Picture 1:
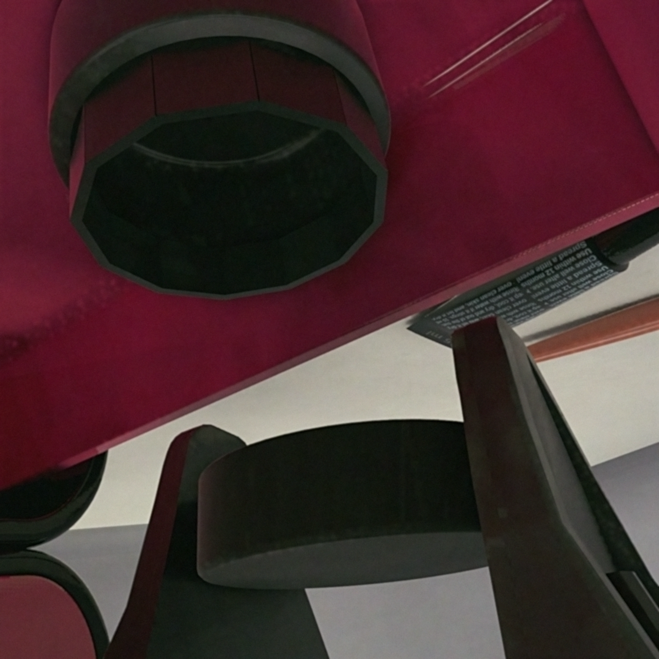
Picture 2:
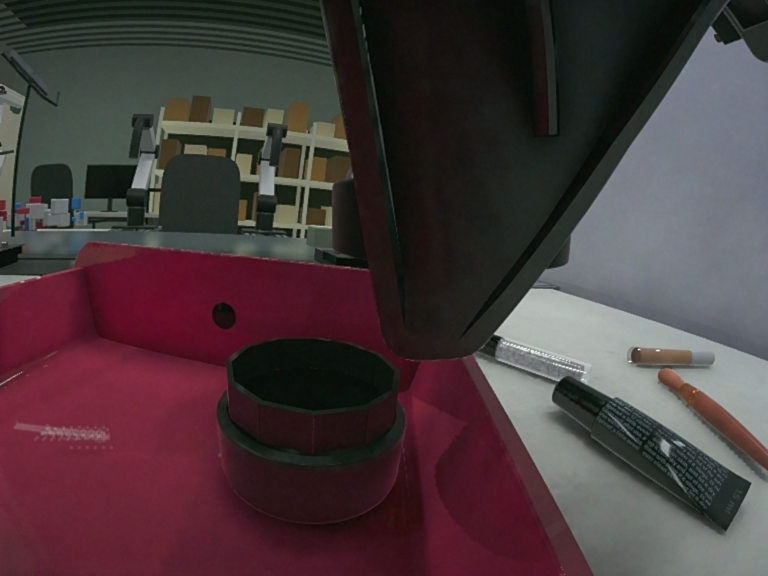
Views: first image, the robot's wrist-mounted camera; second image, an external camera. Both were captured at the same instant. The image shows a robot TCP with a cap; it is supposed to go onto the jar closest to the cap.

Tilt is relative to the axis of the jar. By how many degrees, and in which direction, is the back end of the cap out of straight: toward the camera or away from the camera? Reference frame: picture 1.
3°, toward the camera
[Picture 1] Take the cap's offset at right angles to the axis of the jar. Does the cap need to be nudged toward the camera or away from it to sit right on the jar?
Toward it
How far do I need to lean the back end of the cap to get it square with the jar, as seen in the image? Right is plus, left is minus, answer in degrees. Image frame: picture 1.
5°
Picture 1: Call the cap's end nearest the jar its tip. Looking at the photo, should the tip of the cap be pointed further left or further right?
It should be pointed further left.
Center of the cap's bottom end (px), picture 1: (361, 473)
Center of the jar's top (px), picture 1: (237, 221)
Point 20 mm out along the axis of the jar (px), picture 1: (255, 356)
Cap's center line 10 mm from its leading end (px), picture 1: (369, 543)
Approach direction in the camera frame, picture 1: [-0.17, -0.89, 0.43]
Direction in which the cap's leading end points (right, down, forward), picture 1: [-0.08, -0.87, 0.48]
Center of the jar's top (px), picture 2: (313, 367)
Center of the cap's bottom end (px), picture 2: (450, 250)
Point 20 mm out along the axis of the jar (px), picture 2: (318, 283)
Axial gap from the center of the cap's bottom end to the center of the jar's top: 31 mm
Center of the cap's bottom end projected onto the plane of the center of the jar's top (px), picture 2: (428, 387)
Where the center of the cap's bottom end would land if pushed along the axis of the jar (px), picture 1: (326, 295)
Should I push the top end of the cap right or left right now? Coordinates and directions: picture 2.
Right
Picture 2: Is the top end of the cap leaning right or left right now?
Left
